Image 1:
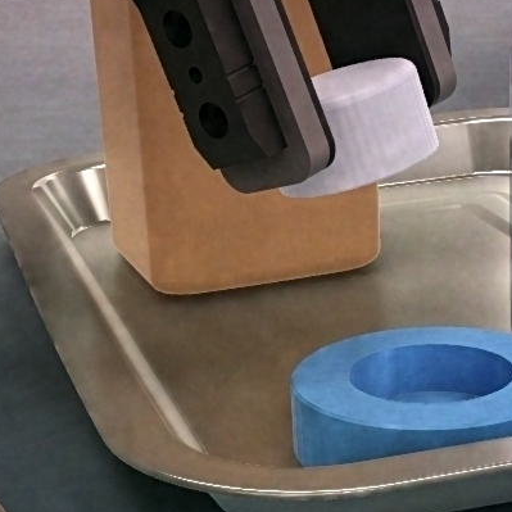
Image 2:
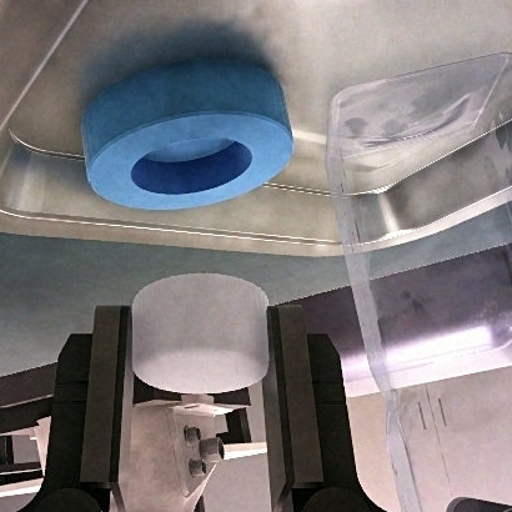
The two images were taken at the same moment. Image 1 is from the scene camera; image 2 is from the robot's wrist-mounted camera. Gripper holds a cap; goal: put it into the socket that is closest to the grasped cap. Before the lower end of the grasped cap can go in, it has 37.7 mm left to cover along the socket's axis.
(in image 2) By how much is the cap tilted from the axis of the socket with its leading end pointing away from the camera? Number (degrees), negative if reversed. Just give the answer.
12

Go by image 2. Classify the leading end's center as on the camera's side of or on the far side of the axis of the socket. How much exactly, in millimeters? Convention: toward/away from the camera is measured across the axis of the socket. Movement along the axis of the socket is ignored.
camera's side, 12.1 mm

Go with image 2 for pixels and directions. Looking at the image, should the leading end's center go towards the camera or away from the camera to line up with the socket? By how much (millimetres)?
away, 12.1 mm

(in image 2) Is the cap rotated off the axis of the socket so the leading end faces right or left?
right

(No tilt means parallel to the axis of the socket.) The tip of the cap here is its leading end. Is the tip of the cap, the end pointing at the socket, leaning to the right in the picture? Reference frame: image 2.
Yes
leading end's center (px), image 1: (359, 168)
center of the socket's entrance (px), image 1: (431, 372)
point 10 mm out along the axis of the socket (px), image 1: (429, 320)
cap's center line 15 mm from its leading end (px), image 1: (335, 87)
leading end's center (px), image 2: (200, 304)
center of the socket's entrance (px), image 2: (191, 168)
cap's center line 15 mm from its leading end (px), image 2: (201, 369)
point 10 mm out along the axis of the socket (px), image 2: (197, 205)
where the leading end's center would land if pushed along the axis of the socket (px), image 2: (175, 148)
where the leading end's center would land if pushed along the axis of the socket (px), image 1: (366, 366)
